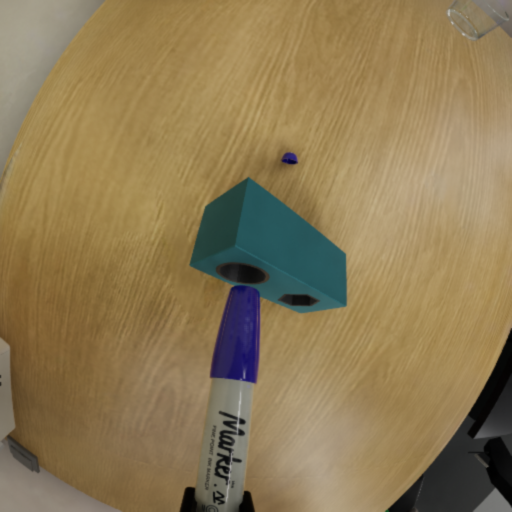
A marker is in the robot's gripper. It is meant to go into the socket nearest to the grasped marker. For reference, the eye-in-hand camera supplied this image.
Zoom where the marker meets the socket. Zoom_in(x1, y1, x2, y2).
zoom_in(190, 230, 430, 470)
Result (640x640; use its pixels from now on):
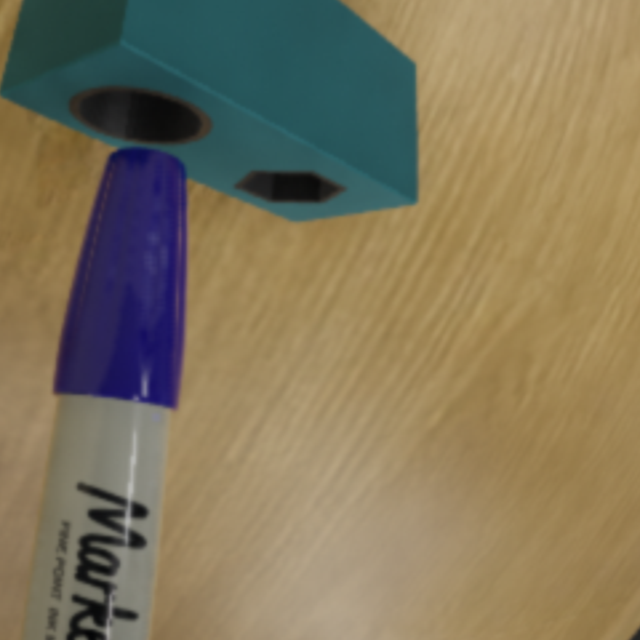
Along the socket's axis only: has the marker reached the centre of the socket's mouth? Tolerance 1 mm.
no
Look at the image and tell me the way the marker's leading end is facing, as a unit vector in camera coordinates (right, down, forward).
[0.10, -0.83, 0.55]
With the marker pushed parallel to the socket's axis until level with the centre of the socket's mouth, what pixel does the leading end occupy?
(154, 109)
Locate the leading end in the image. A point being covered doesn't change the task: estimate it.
(145, 165)
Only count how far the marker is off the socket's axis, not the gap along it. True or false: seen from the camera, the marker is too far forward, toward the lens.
True
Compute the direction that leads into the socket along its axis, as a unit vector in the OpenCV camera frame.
[0.13, -0.89, 0.45]
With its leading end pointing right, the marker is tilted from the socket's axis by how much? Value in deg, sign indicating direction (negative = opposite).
-1
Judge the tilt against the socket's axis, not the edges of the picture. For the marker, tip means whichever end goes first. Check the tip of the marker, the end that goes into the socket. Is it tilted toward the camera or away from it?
Away from it
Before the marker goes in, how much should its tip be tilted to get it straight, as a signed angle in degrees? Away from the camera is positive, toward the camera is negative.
-7°
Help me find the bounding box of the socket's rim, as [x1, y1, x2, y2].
[78, 90, 202, 141]
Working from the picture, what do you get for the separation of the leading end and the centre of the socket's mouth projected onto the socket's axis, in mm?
12 mm
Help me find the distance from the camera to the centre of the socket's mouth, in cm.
14.0 cm
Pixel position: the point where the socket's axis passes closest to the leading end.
(131, 172)
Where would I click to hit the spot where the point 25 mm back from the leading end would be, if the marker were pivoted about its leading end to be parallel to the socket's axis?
(126, 296)
